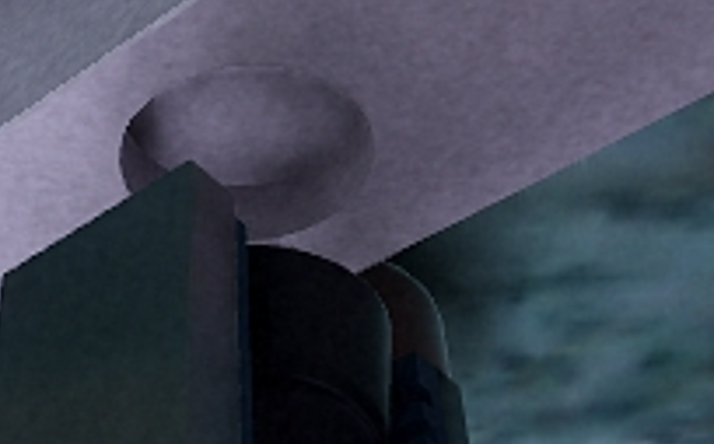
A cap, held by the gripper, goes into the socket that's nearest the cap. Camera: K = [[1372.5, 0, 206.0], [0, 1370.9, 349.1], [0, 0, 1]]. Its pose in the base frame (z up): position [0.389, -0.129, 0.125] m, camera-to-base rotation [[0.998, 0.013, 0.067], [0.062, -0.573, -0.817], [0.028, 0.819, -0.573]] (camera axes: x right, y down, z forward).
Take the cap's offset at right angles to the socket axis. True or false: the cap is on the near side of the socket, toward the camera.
False
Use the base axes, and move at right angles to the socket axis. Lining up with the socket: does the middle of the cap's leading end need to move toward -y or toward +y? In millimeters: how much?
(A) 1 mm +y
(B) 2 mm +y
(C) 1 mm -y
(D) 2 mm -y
B
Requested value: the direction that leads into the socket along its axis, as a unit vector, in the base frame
[0.00, 0.00, -1.00]
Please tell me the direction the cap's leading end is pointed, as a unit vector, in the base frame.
[0.09, 0.00, -1.00]
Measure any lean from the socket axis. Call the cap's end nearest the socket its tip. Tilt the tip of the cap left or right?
Left
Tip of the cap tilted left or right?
Right
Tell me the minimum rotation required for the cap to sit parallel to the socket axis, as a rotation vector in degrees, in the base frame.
[0, 5, 0]
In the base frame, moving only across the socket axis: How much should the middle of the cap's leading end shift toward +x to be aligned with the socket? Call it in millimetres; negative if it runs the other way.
0
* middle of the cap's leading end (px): [255, 327]
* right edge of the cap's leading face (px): [390, 328]
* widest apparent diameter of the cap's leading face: 269 px
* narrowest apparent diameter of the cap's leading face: 158 px
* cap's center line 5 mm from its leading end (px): [253, 370]
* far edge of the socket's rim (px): [252, 241]
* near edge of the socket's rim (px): [241, 65]
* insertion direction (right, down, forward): [-0.03, -0.82, 0.57]
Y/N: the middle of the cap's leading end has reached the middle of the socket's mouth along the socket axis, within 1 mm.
no
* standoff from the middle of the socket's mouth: 20 mm
